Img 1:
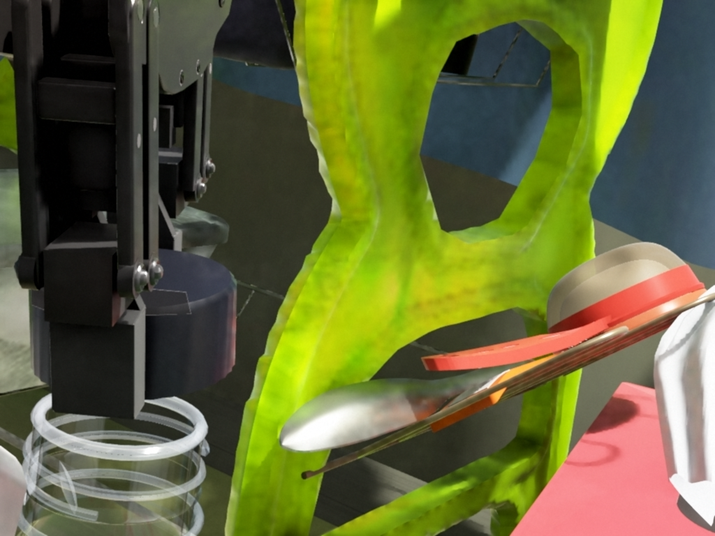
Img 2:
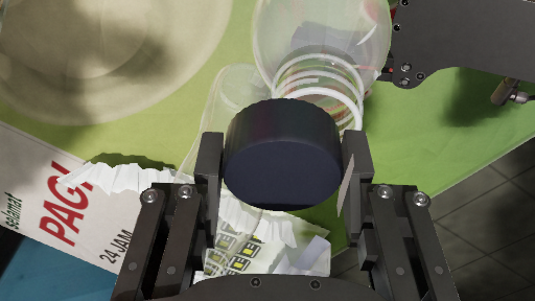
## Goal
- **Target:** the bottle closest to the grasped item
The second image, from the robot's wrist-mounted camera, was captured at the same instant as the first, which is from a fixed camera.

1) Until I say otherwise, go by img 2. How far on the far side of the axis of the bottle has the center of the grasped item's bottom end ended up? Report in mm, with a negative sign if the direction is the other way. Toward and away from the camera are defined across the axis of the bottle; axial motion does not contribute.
0.8

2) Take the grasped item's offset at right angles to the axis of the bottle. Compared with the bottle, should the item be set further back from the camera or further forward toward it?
Further forward

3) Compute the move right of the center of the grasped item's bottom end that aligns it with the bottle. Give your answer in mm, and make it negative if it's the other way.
11.3

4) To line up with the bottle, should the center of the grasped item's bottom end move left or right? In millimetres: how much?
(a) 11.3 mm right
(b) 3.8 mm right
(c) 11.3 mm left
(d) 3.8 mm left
a

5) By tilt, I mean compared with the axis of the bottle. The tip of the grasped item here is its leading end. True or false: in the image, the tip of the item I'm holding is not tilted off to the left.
False

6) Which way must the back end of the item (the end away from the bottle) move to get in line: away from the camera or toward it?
Toward it

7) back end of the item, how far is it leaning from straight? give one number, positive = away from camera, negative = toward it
+6°
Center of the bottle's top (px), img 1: [121, 413]
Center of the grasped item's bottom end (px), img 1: [134, 359]
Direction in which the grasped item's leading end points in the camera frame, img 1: [-0.06, 0.95, 0.30]
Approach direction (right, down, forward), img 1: [-0.15, 0.97, 0.21]
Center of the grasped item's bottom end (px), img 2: [282, 139]
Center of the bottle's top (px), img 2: [315, 127]
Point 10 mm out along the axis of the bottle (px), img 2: [314, 145]
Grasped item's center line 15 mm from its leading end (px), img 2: [282, 173]
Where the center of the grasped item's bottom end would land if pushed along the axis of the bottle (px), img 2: [284, 126]
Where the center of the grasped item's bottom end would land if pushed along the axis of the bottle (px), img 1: [130, 394]
